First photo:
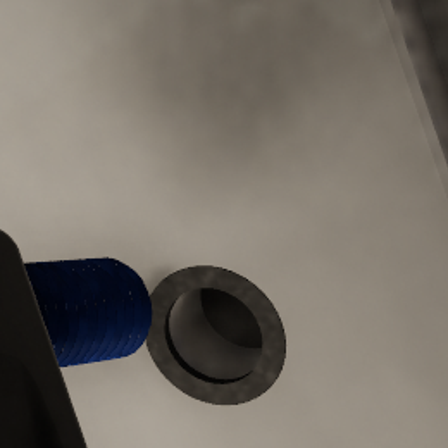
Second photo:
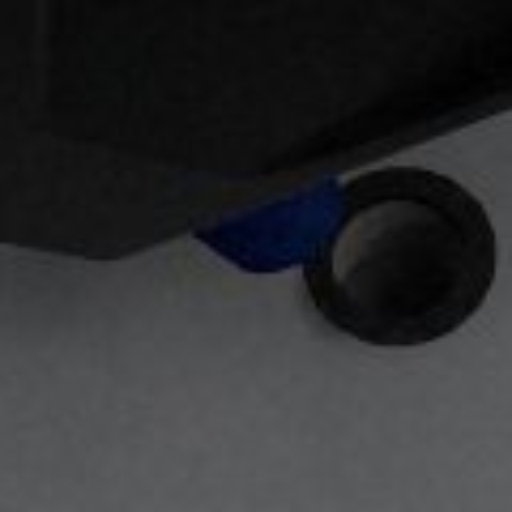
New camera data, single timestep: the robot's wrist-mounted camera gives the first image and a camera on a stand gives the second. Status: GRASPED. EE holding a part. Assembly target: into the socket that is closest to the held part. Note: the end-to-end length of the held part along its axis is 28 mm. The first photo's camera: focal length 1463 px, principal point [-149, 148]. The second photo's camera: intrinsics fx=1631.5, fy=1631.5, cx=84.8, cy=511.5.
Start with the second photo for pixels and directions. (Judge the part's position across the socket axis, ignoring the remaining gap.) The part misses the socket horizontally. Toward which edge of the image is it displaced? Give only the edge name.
left
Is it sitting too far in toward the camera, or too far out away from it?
Too far in toward the camera
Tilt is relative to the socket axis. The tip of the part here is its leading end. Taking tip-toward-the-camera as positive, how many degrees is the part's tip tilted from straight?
-5 degrees
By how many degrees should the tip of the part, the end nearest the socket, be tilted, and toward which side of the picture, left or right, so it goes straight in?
16° to the left
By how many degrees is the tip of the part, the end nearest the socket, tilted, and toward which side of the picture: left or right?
16° to the right
